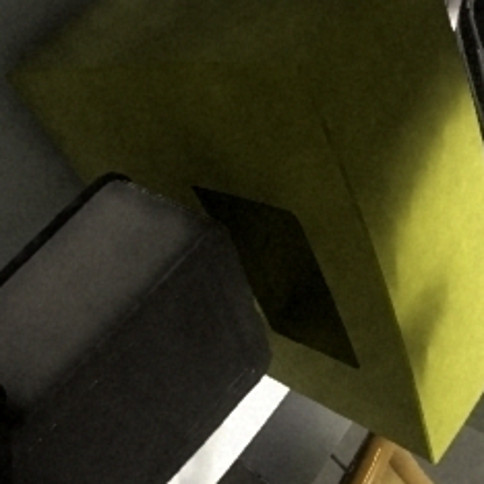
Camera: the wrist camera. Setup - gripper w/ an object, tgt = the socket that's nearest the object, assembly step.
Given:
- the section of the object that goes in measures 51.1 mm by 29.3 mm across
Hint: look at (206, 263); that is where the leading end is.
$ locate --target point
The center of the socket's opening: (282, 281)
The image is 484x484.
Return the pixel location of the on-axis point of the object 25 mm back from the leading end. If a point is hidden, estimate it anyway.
(125, 350)
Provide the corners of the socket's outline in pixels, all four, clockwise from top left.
(189, 184), (293, 207), (362, 372), (273, 332)
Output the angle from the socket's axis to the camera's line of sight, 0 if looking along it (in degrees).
66
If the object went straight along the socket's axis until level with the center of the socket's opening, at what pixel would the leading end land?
(242, 223)
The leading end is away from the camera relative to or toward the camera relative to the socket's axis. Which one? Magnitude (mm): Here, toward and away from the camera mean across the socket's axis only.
9.0 mm toward
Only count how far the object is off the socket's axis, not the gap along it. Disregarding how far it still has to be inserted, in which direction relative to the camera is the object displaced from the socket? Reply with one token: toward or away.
toward
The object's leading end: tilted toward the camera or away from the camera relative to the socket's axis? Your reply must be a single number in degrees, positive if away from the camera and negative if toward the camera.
-1
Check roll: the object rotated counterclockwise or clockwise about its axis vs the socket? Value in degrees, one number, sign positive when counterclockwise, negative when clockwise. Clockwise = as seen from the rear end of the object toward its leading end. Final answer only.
-12
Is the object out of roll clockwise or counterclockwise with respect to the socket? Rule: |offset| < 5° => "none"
Clockwise
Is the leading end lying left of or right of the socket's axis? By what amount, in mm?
14.9 mm left
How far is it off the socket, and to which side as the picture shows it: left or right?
14.9 mm to the left
